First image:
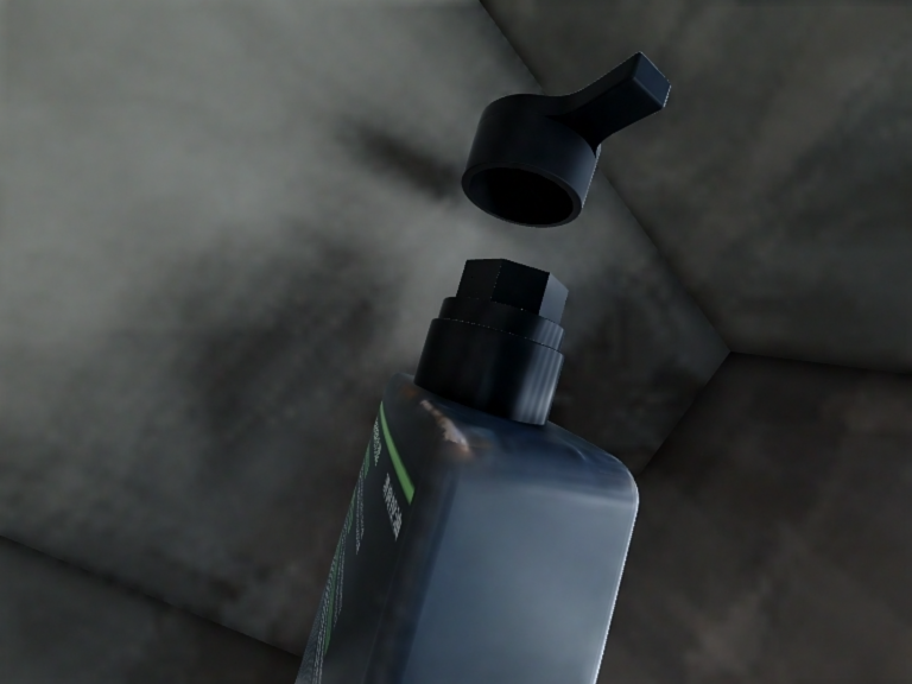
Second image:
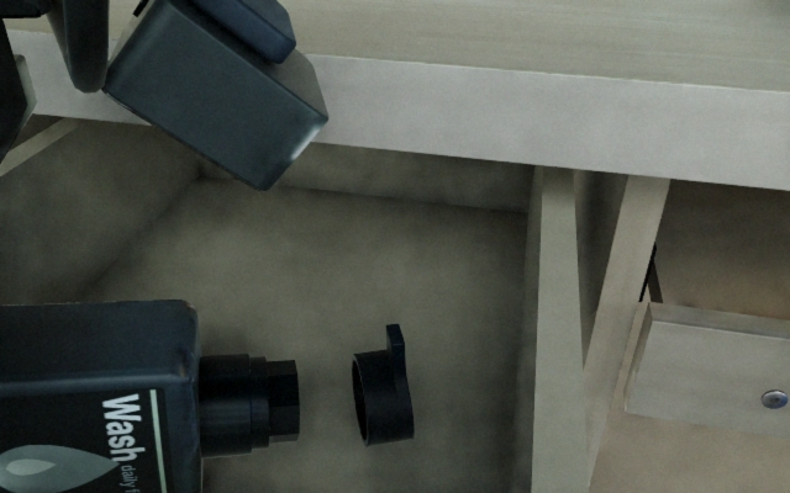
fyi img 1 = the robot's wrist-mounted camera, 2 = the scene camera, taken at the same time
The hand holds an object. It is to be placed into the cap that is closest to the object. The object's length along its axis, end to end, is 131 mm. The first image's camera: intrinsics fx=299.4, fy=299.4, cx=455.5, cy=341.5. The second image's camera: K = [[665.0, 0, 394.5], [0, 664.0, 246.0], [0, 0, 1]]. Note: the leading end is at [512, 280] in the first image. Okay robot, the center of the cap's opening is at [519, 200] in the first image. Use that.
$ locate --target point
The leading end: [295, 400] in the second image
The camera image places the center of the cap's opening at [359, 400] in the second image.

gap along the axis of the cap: 20.7 mm
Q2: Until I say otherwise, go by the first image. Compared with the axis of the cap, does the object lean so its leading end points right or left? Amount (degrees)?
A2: left, 1 degree
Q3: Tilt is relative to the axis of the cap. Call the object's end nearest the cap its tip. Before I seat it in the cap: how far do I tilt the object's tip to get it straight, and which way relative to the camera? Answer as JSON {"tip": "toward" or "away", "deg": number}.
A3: {"tip": "toward", "deg": 5}
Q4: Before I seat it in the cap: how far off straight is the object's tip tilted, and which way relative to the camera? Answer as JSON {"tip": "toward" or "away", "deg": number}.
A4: {"tip": "away", "deg": 5}
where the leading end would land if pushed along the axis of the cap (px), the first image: [539, 194]
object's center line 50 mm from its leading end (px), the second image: [128, 412]
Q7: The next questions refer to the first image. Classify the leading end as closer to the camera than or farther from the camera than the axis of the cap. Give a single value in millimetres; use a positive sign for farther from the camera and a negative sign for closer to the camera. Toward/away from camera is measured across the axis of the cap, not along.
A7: -5.3
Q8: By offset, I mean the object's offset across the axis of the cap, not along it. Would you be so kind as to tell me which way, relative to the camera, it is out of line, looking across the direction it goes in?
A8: Toward the camera
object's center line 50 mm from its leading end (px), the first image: [452, 492]
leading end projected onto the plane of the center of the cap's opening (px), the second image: [360, 390]
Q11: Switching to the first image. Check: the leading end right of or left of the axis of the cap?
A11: right
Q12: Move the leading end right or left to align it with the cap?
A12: left
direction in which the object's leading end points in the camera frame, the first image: [0.28, -0.96, 0.06]
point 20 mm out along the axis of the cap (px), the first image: [495, 277]
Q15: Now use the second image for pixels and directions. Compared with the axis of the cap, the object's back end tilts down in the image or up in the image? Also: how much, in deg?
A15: up, 4 degrees
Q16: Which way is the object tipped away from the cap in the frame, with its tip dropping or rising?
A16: dropping
